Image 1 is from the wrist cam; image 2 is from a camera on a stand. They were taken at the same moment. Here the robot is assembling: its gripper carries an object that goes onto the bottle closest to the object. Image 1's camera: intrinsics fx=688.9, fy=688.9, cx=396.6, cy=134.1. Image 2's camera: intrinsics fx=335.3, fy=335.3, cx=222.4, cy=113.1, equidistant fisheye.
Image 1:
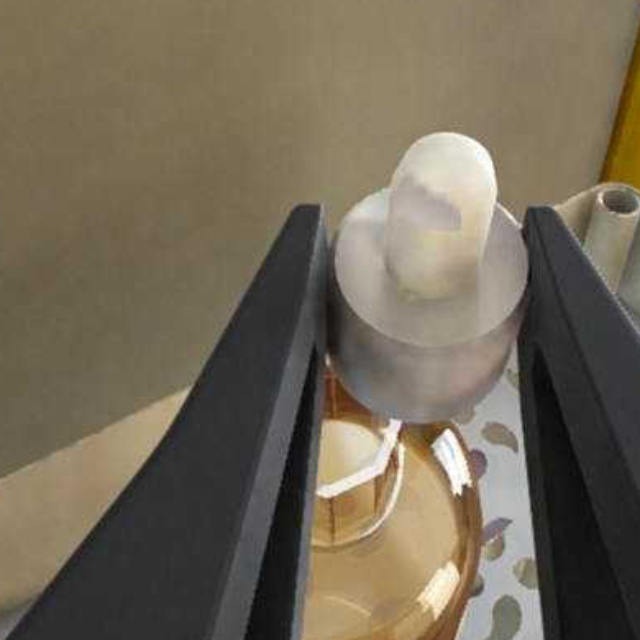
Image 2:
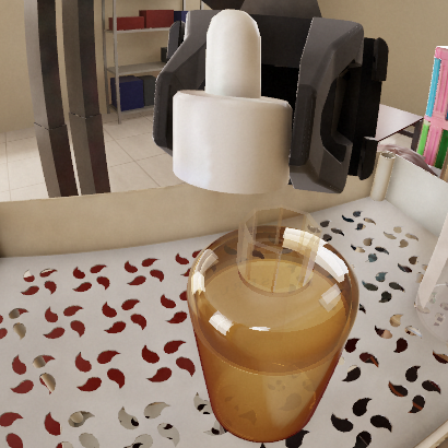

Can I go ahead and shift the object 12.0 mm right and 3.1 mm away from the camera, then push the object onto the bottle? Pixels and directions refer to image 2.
Not yet. Swing the object's top 3° left and 12° toward the camera, pivoting on its leading end. Then make that move, and guide it straight on.

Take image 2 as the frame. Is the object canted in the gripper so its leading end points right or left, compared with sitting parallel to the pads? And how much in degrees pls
0°
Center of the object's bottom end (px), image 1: [418, 328]
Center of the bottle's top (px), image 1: [329, 423]
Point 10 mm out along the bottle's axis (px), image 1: [327, 379]
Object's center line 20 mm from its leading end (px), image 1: [422, 243]
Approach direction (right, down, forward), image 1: [-0.03, 0.81, 0.58]
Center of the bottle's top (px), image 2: [280, 226]
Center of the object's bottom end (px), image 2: [231, 173]
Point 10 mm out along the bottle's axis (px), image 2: [285, 191]
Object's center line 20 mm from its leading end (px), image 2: [240, 77]
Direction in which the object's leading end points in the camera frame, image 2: [-0.10, 0.99, 0.12]
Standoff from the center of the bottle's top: 15.3 mm
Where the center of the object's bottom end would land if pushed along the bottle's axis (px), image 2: [228, 230]
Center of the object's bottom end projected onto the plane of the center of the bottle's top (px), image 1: [413, 397]
